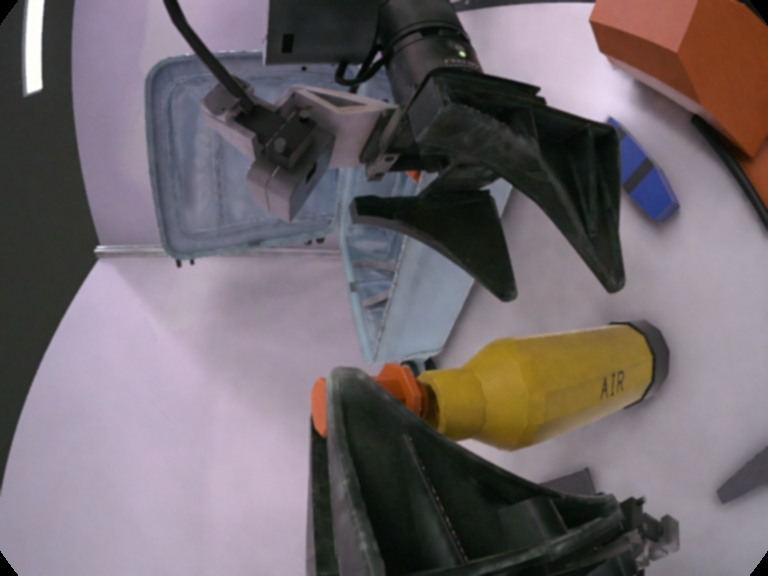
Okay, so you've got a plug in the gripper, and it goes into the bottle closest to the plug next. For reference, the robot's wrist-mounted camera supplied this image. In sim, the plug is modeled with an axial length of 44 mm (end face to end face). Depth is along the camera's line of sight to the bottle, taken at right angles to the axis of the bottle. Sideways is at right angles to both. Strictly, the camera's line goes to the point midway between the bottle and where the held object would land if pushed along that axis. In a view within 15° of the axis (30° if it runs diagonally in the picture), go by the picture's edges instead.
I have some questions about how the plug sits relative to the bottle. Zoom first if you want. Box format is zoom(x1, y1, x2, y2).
zoom(290, 310, 490, 510)
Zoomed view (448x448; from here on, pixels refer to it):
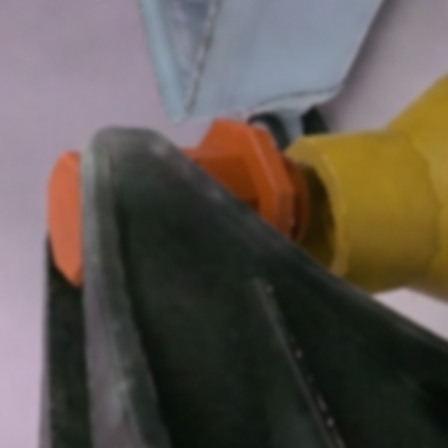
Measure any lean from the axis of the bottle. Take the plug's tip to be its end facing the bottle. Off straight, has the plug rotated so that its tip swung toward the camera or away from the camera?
Away from the camera
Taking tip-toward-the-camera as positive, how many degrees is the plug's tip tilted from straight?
-13 degrees
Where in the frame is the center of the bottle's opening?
[307, 223]
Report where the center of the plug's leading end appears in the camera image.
[280, 200]
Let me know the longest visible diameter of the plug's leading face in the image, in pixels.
102
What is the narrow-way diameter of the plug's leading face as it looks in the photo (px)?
59
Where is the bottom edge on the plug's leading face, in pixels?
[287, 251]
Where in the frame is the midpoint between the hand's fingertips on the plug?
[148, 191]
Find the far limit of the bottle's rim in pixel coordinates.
[284, 225]
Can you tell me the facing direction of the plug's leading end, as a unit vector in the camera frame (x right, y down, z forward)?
[0.87, 0.09, 0.48]
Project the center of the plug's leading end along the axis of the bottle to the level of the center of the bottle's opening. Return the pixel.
[303, 197]
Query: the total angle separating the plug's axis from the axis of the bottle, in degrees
13
